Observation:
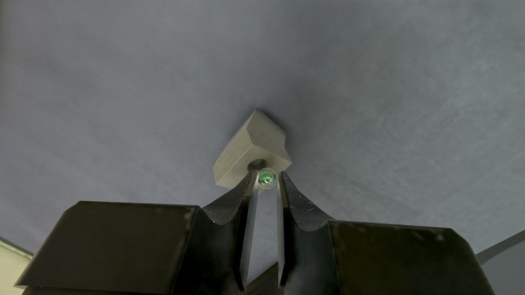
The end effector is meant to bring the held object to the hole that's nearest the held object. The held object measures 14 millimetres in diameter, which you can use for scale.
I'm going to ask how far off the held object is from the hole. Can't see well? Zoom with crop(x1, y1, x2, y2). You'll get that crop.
crop(220, 110, 320, 210)
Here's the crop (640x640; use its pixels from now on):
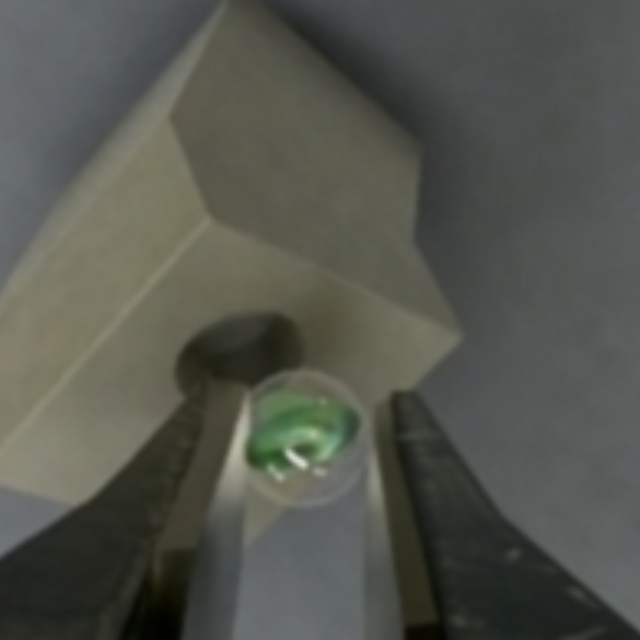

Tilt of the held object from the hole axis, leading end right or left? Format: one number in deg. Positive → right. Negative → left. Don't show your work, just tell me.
+3

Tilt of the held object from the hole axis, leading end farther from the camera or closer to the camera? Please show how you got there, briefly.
If it were straight, the held object would be seen about 51° from end-on
It's seen about 60° from end-on
Its rear end leans 60 - 51 = 9° farther from the camera, so its leading end points closer to the camera
=> closer

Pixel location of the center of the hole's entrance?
x=240, y=361

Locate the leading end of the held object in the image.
x=282, y=382

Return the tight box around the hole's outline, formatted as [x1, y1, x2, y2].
[174, 311, 306, 408]

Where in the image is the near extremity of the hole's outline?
x=223, y=318

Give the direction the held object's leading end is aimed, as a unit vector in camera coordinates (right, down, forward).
[-0.28, -0.77, 0.58]

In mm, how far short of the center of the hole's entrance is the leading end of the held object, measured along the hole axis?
4.5 mm

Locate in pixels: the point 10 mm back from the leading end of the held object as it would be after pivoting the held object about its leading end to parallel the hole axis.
x=312, y=453

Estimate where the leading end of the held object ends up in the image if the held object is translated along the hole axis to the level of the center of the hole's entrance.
x=270, y=352
